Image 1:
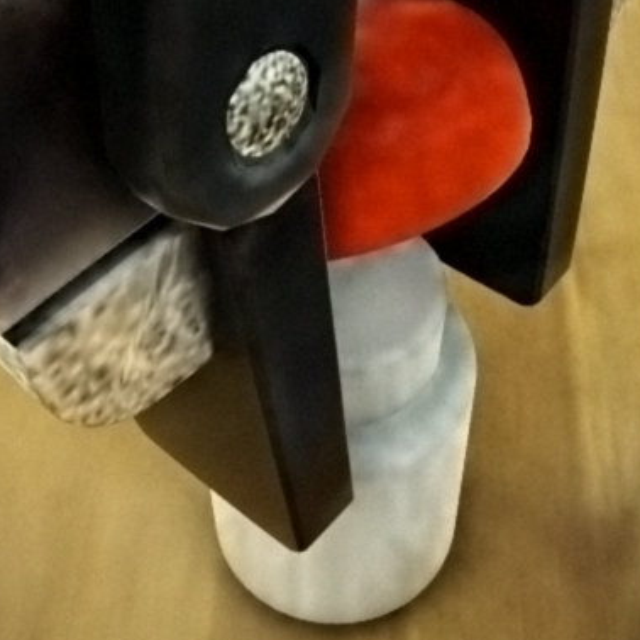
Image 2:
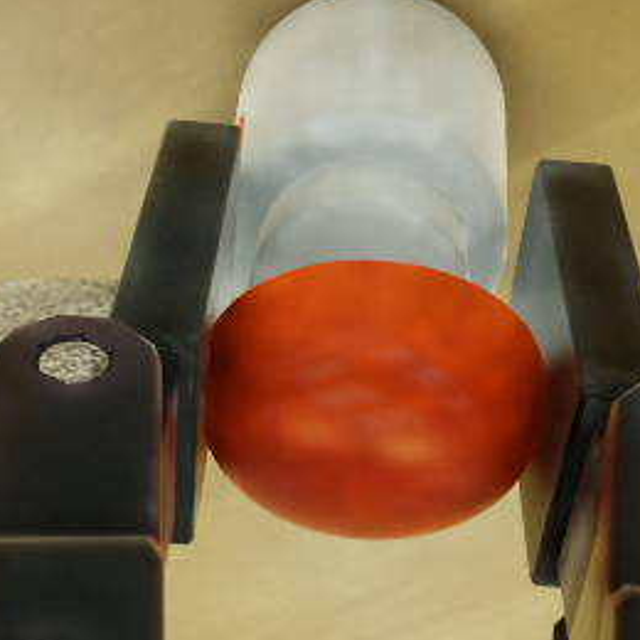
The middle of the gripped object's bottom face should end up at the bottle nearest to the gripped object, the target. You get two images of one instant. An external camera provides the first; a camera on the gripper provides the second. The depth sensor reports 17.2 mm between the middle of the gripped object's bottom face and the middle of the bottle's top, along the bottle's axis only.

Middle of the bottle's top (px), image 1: (336, 278)
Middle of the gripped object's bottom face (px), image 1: (349, 159)
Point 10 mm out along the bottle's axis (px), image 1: (337, 202)
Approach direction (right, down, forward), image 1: [-0.08, 0.64, 0.76]
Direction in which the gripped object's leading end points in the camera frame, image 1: [0.20, 0.77, 0.61]
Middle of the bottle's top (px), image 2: (358, 300)
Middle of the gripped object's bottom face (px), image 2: (371, 372)
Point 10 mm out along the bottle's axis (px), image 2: (355, 352)
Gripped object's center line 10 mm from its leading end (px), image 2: (366, 467)
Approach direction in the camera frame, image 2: [0.07, -0.51, 0.86]
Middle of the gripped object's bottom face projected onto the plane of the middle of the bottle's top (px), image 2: (375, 280)
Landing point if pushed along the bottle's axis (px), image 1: (345, 299)
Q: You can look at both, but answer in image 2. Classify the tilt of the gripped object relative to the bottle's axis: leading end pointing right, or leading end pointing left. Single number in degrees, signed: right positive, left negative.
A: 0.2
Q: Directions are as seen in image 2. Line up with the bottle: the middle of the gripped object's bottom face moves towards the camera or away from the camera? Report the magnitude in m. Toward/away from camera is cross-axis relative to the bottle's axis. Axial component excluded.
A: 0.0023 m away
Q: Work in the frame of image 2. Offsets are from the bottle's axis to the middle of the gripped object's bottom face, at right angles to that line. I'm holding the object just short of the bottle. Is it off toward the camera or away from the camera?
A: It's off toward the camera.
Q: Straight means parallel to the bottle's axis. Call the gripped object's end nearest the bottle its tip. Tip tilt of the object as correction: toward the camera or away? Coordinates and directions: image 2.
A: As correction, the tip should be tilted 20.0° away from the camera.
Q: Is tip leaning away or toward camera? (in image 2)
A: toward
